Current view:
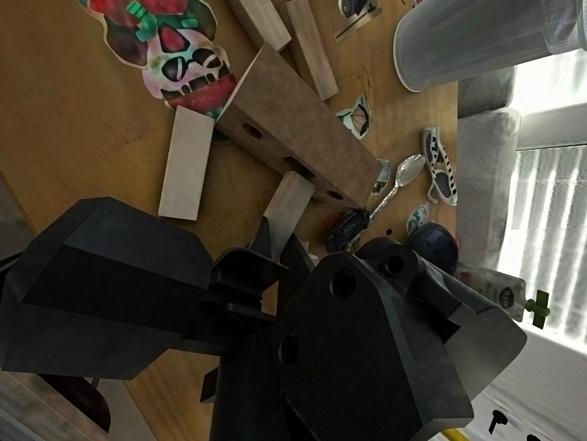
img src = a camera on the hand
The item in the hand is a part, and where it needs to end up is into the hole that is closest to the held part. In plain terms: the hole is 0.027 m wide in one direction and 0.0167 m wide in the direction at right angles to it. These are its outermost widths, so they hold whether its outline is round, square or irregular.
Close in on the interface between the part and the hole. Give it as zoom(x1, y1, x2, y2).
zoom(230, 110, 370, 250)
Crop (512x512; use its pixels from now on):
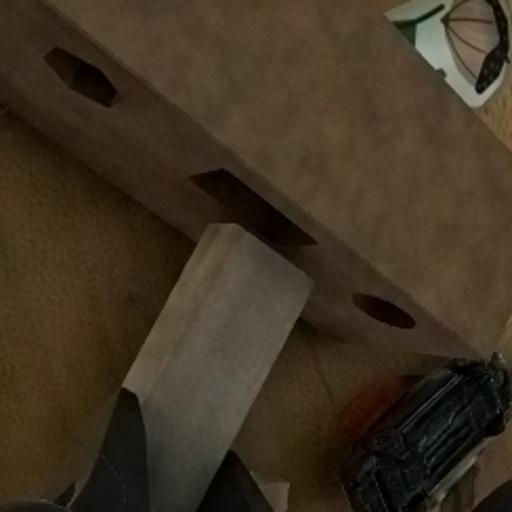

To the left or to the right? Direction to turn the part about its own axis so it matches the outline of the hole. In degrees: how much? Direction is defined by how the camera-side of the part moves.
right, 1°

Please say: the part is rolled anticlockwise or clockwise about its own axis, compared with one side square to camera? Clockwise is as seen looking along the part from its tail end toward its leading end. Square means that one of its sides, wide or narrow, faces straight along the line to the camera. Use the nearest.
clockwise

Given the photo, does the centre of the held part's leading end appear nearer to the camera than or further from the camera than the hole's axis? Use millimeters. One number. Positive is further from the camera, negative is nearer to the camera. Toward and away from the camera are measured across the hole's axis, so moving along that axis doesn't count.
12.7

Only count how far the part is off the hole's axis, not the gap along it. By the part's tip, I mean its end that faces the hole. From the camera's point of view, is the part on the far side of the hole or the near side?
The far side

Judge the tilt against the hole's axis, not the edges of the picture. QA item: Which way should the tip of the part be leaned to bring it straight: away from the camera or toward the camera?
The tip should be leaned 3° away from the camera.

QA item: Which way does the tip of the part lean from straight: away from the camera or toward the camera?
The tip leans 3° toward the camera.

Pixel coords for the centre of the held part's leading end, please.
x=262, y=252

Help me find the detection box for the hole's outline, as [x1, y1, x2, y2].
[185, 167, 321, 246]

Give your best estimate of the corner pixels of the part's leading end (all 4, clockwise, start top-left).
x=206, y=223, x=236, y=222, x=318, y=282, x=285, y=279

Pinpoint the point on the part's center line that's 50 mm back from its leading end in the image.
x=157, y=450

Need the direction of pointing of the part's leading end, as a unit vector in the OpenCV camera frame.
[0.47, -0.88, 0.05]

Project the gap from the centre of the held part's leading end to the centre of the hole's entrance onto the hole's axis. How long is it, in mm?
3.1 mm

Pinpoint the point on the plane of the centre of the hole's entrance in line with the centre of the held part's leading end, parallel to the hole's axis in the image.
x=268, y=240

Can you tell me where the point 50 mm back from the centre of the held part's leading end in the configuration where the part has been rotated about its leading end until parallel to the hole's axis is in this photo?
x=161, y=452
